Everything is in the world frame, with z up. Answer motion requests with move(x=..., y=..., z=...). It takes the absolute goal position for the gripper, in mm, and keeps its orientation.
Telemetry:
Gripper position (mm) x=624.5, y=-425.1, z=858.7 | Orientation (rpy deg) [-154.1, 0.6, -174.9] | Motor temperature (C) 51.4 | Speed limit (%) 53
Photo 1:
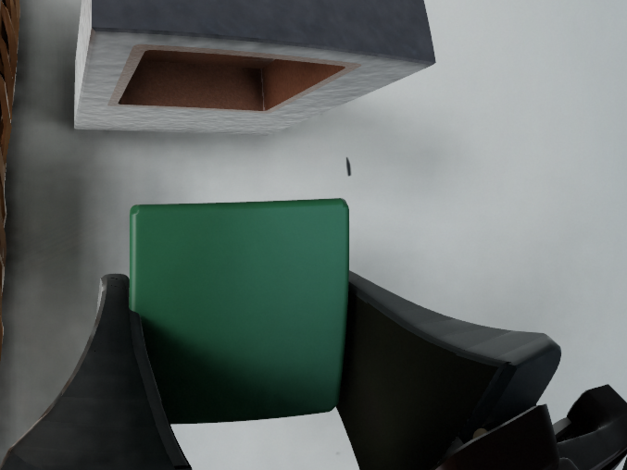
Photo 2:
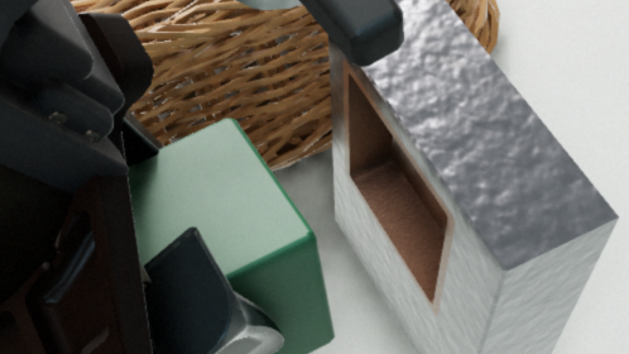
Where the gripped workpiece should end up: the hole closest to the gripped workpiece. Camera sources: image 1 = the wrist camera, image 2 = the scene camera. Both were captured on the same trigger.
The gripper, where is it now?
x=624.5, y=-425.1, z=858.7

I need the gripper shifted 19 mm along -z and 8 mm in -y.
move(x=624.5, y=-433.1, z=839.7)
